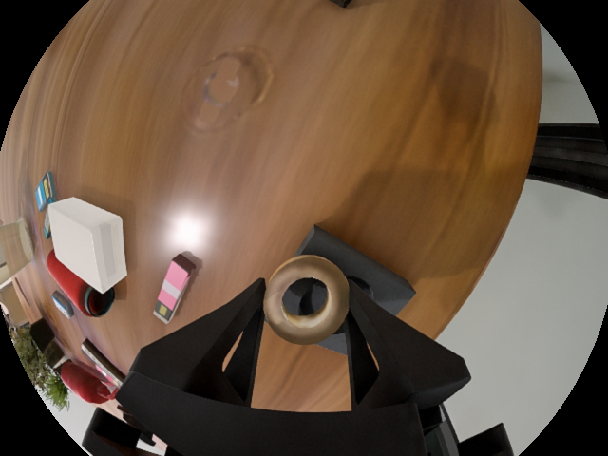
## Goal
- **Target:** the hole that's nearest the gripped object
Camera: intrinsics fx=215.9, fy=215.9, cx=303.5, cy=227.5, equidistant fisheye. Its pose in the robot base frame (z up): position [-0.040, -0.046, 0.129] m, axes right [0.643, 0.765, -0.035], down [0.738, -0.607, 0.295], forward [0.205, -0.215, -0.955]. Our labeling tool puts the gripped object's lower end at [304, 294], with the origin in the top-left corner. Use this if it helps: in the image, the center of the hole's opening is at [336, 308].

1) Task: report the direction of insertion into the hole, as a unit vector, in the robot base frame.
[0.00, 0.00, -1.00]

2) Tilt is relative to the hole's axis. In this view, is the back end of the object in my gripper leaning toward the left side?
No

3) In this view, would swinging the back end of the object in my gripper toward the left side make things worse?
No

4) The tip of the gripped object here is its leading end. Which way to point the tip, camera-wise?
Toward the camera.

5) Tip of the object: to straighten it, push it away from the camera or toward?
Toward

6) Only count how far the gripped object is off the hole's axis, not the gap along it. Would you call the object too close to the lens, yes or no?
Yes

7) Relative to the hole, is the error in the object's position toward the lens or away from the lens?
Toward the lens

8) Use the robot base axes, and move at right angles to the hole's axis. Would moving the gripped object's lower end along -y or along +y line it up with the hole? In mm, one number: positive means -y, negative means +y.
-4

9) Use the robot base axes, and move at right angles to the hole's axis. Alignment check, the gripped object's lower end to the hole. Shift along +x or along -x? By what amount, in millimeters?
+x, 27 mm

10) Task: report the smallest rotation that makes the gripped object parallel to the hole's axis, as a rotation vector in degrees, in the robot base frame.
[14, 16, 0]

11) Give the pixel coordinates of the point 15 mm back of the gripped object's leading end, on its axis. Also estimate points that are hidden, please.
[303, 301]

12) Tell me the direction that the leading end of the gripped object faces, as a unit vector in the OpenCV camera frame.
[0.03, 0.07, 1.00]

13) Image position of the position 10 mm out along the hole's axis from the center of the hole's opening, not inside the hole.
[337, 317]

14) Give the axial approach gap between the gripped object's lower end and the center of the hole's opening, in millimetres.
12 mm

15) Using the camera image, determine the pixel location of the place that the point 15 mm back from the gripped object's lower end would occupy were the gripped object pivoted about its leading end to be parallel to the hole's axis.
[303, 311]

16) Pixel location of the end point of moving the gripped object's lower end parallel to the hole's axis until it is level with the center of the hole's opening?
[304, 283]
